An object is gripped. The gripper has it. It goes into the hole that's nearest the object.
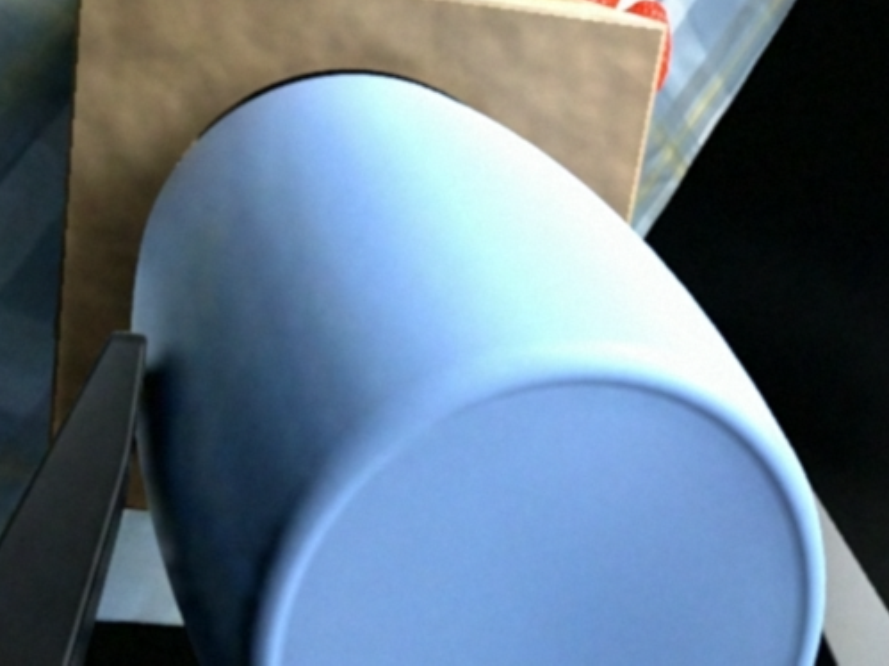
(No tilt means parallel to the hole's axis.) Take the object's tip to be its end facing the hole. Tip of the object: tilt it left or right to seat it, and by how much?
Right by 9.9°
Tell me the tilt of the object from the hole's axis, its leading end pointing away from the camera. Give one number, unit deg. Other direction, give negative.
4.0
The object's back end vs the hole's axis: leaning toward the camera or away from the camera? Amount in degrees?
Toward, 4.0°
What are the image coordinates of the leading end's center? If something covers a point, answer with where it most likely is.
(350, 279)
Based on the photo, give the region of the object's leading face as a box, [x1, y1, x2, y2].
[137, 74, 544, 472]
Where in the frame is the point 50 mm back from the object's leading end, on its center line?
(408, 382)
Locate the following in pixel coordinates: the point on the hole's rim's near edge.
(359, 69)
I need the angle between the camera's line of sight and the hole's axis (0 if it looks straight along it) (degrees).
19.0°
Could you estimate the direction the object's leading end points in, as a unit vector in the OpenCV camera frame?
[-0.22, -0.15, 0.96]
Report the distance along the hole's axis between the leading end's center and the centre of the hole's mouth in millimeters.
10 mm
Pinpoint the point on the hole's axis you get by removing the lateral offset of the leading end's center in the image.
(349, 282)
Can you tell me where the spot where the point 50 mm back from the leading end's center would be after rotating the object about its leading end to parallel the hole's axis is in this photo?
(343, 406)
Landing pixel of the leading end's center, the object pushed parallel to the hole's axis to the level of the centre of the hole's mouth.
(351, 261)
